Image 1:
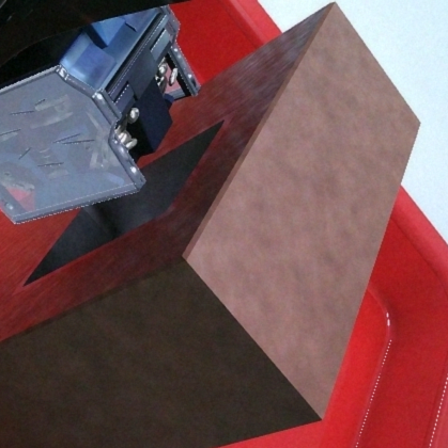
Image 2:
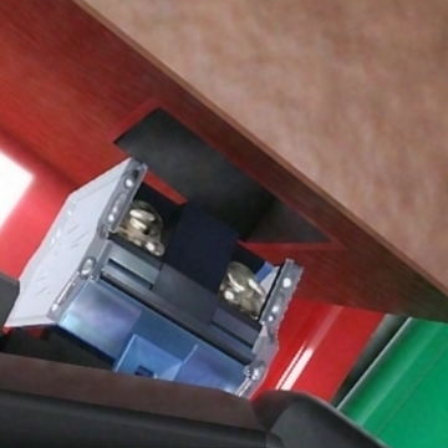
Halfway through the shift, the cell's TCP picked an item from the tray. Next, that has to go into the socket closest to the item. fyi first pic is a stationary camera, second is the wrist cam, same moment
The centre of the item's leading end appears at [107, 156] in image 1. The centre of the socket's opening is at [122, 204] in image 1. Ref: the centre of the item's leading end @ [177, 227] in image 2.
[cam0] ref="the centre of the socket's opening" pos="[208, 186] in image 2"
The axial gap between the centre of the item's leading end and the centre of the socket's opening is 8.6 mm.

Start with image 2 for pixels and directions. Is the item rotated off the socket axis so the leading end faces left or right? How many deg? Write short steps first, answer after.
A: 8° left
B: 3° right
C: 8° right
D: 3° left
Leading end at [177, 227]
20 mm back along its center line: [114, 347]
If it were straight, that would be at [97, 338]
The difference has a component of 18.7 px right
At about 6.93 px/mm, that's 18.7 / 6.93 = 2.7 mm
Its tail end leans asin(2.7 / 20) = 8° that way, so its leading end points left
=> A

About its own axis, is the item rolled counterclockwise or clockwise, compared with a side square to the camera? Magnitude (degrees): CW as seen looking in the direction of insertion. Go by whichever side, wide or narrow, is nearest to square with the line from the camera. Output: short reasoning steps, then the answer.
Across its leading end, its midline runs from [97, 177] to [253, 276]
Square to the camera, that would run from [92, 184] to [262, 271]
So it's rolled about 16° clockwise
=> clockwise, 16°

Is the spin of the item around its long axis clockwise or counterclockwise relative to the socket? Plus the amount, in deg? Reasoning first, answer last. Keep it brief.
Across its leading end, its midline runs from [97, 177] to [253, 276]
Matched to the socket, that would run from [95, 178] to [256, 275]
So it's rolled about 4° clockwise
=> clockwise, 4°

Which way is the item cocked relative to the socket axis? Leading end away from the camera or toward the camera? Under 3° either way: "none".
away

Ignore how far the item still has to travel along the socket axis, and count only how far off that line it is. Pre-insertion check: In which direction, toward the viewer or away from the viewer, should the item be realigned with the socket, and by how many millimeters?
Away from the viewer, 4.1 mm
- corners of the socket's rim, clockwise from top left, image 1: [88, 198], [227, 117], [166, 211], [19, 288]
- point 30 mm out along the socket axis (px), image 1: [10, 74]
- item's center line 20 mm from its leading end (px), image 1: [40, 65]
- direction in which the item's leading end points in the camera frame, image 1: [0.53, 0.70, 0.47]
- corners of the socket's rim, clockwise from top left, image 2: [111, 142], [159, 105], [335, 243], [243, 243]
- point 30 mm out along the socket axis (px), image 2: [93, 346]
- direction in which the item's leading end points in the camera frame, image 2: [0.46, -0.86, 0.20]
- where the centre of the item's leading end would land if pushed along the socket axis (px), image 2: [211, 180]
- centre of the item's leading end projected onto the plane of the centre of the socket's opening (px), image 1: [139, 193]
